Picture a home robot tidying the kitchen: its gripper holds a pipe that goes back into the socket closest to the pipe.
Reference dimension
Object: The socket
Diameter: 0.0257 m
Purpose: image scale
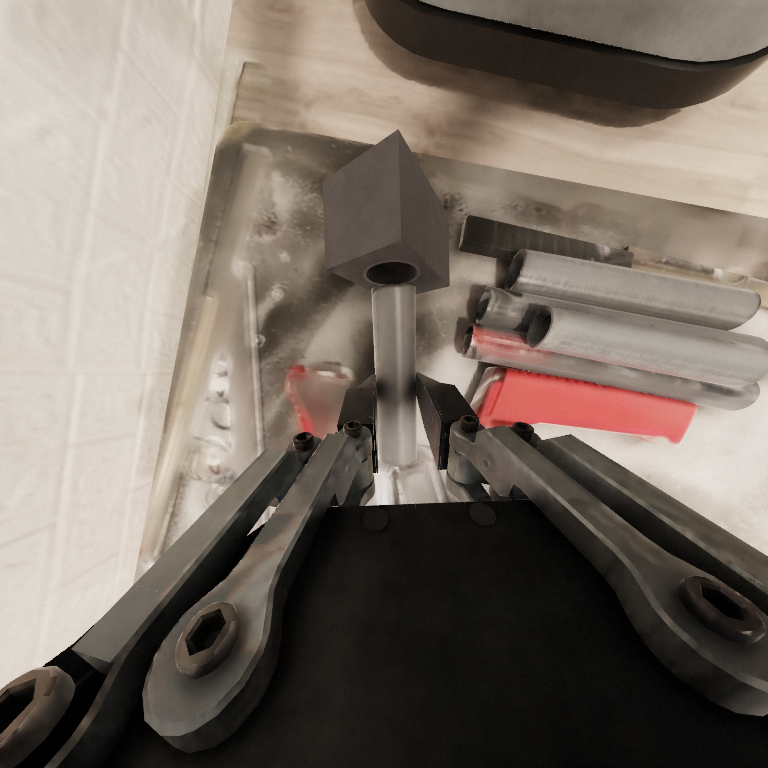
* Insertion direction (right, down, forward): [-0.03, -1.00, -0.02]
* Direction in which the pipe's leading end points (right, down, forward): [-0.04, -0.98, -0.21]
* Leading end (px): (393, 288)

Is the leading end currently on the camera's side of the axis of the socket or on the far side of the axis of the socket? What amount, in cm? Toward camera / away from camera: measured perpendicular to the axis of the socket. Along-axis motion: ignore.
Camera's side, 0.19 cm
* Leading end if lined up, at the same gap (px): (392, 289)
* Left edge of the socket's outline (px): (366, 275)
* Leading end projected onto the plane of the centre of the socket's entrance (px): (392, 272)

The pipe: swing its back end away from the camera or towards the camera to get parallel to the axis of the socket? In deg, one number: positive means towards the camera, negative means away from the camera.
11

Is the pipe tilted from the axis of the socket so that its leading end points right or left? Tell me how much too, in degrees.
0 deg
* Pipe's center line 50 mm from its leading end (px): (395, 386)
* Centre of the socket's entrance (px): (391, 274)
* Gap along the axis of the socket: 0.77 cm
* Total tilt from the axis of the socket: 11 deg
